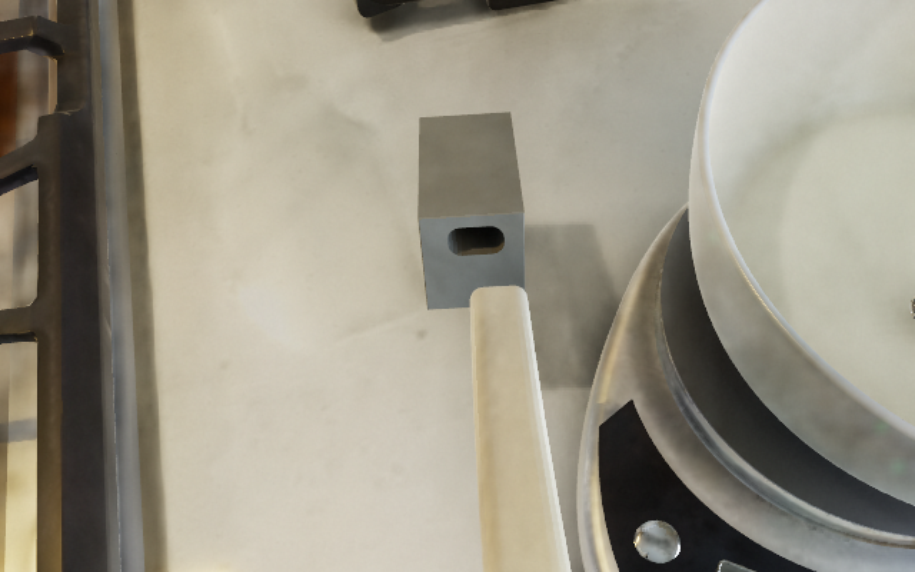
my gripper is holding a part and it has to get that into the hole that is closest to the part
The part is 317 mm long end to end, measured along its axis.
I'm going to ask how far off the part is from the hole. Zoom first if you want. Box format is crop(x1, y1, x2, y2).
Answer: crop(320, 160, 620, 460)
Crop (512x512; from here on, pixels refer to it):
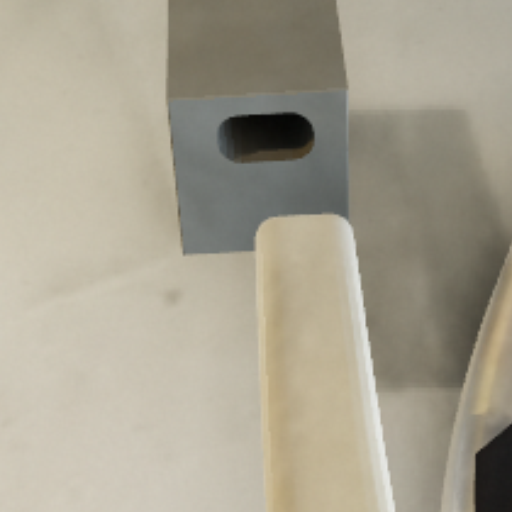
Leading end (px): [303, 229]
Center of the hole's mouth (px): [265, 138]
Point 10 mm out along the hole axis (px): [268, 175]
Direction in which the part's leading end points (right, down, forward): [-0.01, -0.50, 0.86]
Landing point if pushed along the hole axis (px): [294, 136]

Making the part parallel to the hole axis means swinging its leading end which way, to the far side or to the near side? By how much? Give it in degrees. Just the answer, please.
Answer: Near side, 10°

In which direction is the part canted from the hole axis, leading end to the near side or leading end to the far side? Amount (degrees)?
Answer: Far side, 10°
